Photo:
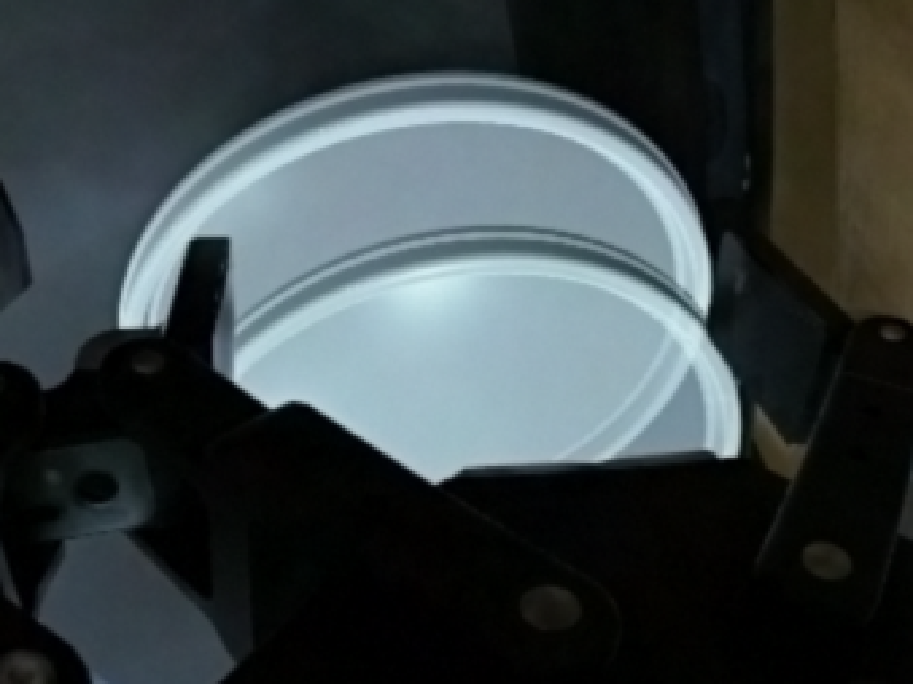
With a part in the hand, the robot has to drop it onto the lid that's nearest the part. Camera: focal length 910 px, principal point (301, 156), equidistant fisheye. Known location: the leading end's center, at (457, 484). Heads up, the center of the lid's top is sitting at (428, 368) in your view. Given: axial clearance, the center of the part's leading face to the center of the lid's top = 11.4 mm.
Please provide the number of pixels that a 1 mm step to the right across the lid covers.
5.1

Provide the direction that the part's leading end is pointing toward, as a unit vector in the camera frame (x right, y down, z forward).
[-0.02, -0.40, 0.92]

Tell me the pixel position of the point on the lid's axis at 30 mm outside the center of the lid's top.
(454, 491)

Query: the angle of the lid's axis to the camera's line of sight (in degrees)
47

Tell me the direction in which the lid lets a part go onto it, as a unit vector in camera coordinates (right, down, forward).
[-0.05, -0.54, 0.84]

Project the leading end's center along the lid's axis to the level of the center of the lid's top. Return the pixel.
(448, 442)

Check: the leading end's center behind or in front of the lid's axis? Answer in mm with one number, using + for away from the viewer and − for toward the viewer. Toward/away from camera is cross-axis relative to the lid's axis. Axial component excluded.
24.5

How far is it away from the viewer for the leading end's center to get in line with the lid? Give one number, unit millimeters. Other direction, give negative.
-24.5

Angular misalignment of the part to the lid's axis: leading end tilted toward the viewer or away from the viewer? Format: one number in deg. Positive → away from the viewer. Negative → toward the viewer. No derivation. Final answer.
10

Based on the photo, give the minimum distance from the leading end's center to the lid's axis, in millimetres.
24.5
